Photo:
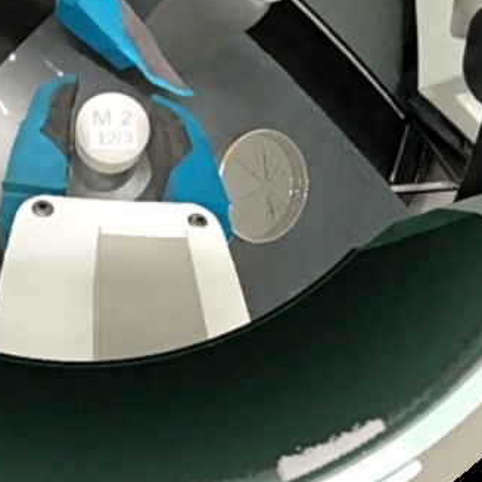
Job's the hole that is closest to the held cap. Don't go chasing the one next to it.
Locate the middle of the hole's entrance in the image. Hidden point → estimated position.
(104,158)
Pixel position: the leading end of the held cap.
(109,139)
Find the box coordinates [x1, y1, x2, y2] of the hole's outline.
[70, 125, 136, 192]
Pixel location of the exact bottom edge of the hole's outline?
(103,192)
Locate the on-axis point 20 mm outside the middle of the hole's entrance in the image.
(111,157)
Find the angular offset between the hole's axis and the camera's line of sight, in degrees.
12
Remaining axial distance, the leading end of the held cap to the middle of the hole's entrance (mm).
Unclear when looking along the axis: roughly 15 to 40 mm. A side view would settle it.
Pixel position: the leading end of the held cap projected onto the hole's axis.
(110,157)
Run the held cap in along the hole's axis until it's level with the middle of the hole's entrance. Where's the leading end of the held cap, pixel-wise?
(103,141)
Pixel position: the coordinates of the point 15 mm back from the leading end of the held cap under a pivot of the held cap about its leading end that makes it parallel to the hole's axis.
(115,137)
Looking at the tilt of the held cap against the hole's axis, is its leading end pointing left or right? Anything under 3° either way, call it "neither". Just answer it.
right
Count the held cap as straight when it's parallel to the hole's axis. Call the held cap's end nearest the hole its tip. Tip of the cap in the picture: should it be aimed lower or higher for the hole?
higher
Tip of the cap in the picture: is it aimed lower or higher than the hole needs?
lower
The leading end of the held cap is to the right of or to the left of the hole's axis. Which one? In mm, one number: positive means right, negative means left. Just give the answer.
-1
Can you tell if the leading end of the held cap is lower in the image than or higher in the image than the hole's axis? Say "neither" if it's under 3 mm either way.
higher
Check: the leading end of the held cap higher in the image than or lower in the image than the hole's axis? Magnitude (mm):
11 mm higher
